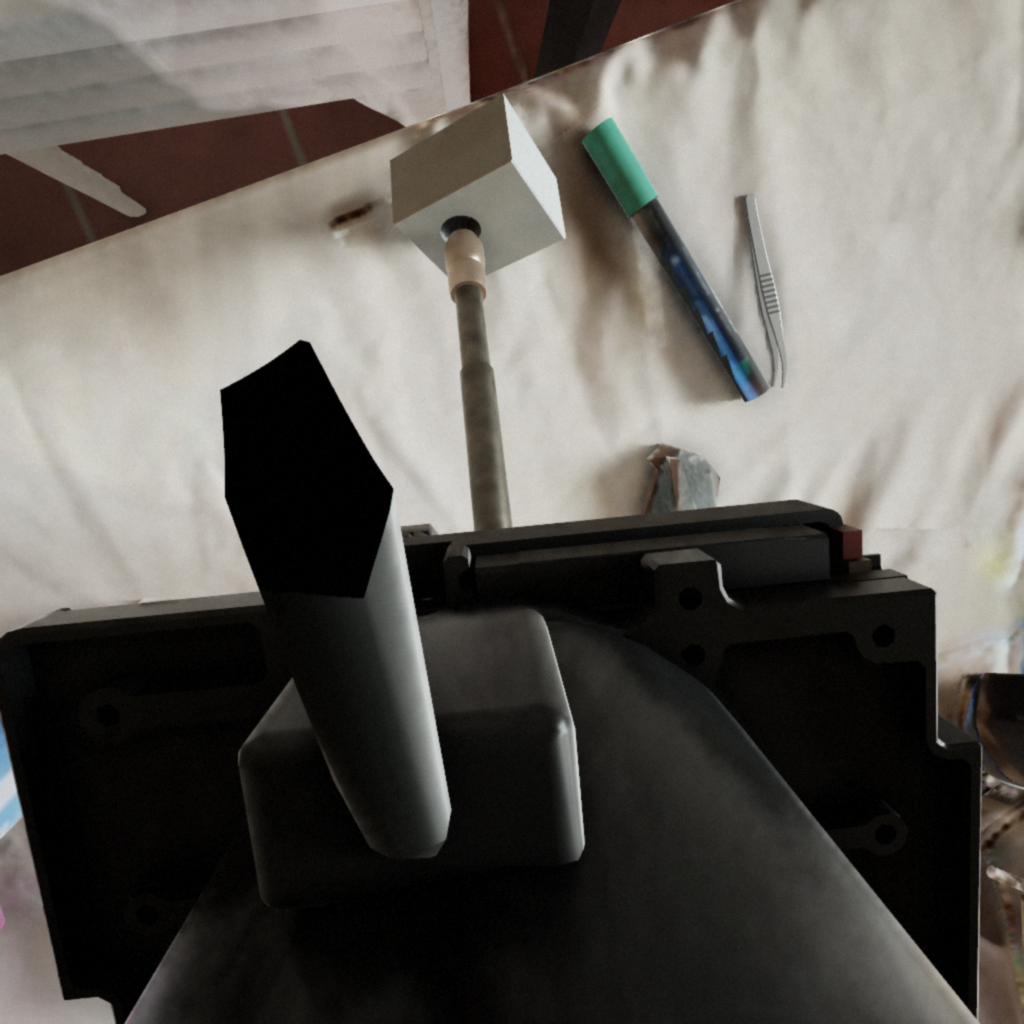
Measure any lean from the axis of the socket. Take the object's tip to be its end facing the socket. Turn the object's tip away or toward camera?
toward
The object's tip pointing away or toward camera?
away
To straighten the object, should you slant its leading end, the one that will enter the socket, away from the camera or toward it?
toward
